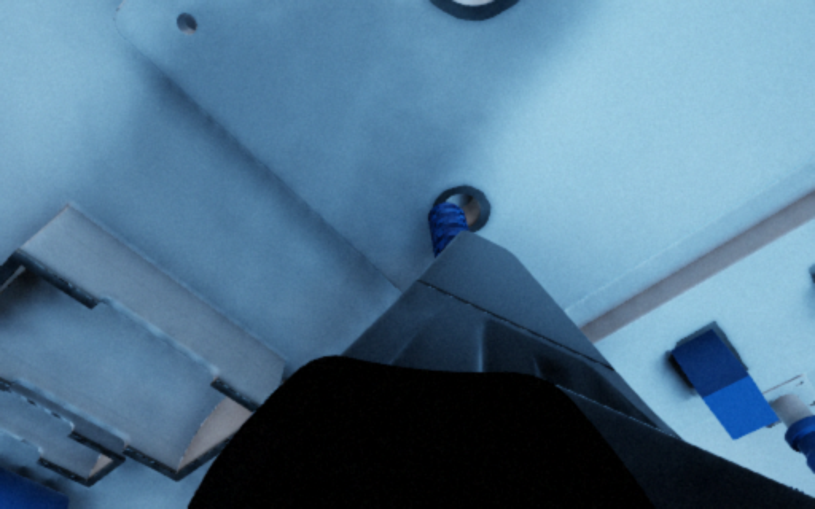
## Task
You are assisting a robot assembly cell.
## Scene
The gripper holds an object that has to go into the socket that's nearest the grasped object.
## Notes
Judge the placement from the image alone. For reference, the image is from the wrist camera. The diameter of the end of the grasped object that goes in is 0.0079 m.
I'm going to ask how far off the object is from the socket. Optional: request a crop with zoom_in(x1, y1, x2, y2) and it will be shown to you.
zoom_in(350, 140, 510, 300)
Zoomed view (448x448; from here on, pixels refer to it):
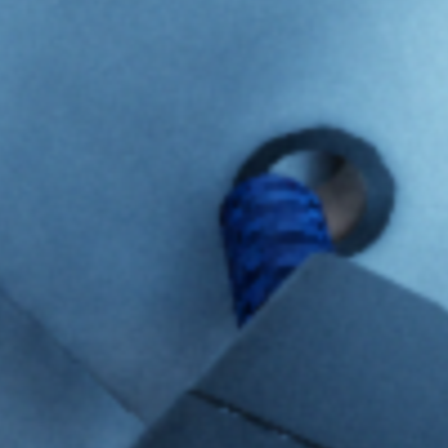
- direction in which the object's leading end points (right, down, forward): [-0.07, -0.65, 0.75]
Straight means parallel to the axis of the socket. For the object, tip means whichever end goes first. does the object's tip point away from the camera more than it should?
no
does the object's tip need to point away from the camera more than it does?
yes
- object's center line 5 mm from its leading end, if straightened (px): (277,246)
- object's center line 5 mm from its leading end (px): (279,254)
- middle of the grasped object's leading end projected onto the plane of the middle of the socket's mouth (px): (269,209)
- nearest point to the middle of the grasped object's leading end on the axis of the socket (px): (312,206)
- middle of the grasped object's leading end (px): (270,214)
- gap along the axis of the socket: 0.08 cm
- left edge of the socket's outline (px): (255,215)
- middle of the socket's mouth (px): (311,201)
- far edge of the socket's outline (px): (322,249)
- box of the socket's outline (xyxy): [253, 150, 368, 250]
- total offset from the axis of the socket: 0.33 cm
